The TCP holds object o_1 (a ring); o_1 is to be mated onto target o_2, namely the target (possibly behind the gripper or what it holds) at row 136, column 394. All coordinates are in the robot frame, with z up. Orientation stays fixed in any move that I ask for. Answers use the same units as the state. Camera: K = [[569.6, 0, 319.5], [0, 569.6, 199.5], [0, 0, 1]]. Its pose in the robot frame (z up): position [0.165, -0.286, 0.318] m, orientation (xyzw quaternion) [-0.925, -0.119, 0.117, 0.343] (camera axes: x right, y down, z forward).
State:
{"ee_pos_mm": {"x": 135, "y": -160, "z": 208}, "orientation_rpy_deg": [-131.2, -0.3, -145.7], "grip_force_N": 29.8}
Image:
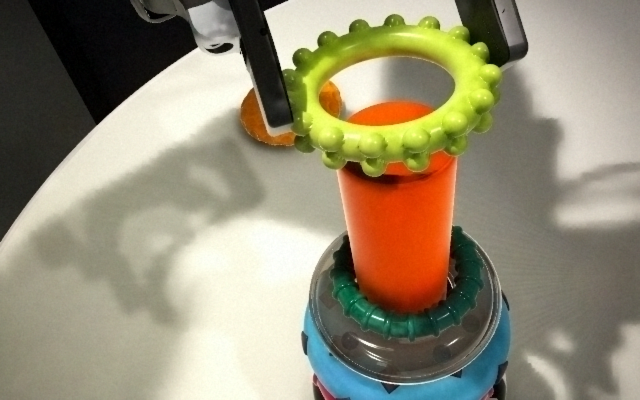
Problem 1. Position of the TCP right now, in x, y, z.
{"x": 135, "y": -160, "z": 208}

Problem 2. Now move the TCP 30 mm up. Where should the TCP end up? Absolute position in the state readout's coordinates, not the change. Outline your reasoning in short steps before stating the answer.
Now at {"x": 135, "y": -160, "z": 208}
Move by {"x": 0, "y": 0, "z": 30}
x: 135 + 0 = 135
y: -160 + 0 = -160
z: 208 + 30 = 238
Final answer: {"x": 135, "y": -160, "z": 238}
